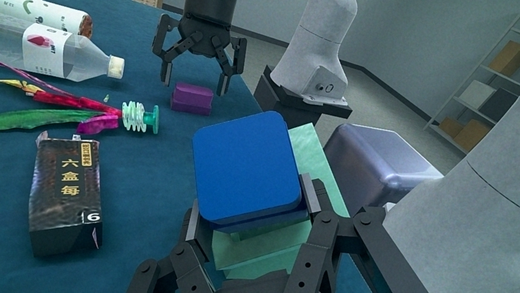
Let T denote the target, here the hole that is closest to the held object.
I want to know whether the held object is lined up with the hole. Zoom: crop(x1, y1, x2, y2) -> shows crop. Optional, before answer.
crop(180, 110, 360, 290)
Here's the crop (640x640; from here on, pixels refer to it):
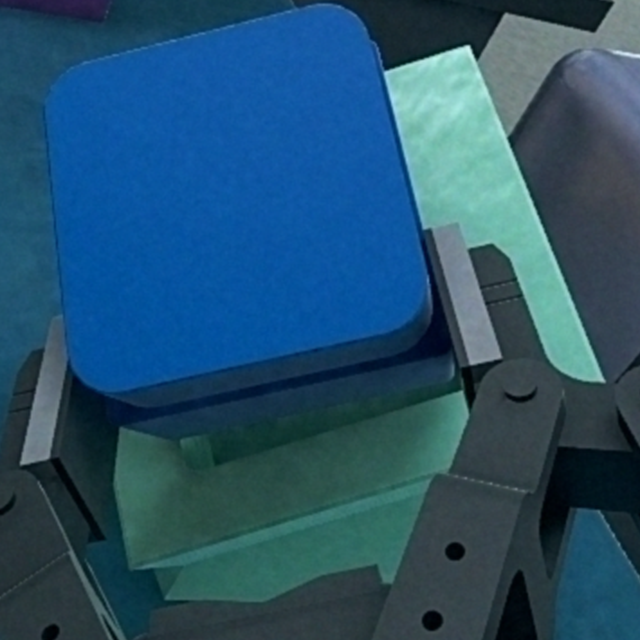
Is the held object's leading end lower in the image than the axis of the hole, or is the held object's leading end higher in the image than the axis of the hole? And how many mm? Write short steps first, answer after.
Leading end at [281, 267], hole at [291, 287]
Gap along the axis ≈ 6.5 mm
Pushed straight in, it lands at [286, 274]
Its miss has a component of 12.8 px up in the image
Scale that way ≈ 4.17 px/mm
Offset = 12.8 / 4.17 = 3.1 mm
Final answer: higher, 3.1 mm
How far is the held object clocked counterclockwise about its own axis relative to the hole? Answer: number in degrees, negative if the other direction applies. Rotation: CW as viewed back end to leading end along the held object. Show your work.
Across its leading end, its midline runs from [146, 298] to [420, 236]
Matched to the hole, that would run from [148, 310] to [417, 224]
So it's rolled about 5° clockwise
Final answer: -5
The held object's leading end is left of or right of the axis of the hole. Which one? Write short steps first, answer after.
Leading end at [281, 267], hole at [291, 287]
Gap along the axis ≈ 6.5 mm
Pushed straight in, it lands at [286, 274]
Its miss has a component of 5.4 px left
Scale that way ≈ 4.19 px/mm
Offset = 5.4 / 4.19 = 1.3 mm
Final answer: left
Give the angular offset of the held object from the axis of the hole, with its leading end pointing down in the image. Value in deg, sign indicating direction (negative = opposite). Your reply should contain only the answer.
-1
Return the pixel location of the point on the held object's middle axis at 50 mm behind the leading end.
[234, 204]
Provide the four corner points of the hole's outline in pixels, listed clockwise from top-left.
[127, 200], [384, 119], [477, 385], [187, 474]
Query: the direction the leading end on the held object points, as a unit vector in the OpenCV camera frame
[0.17, 0.36, 0.92]
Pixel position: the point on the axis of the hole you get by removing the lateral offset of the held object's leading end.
[287, 280]
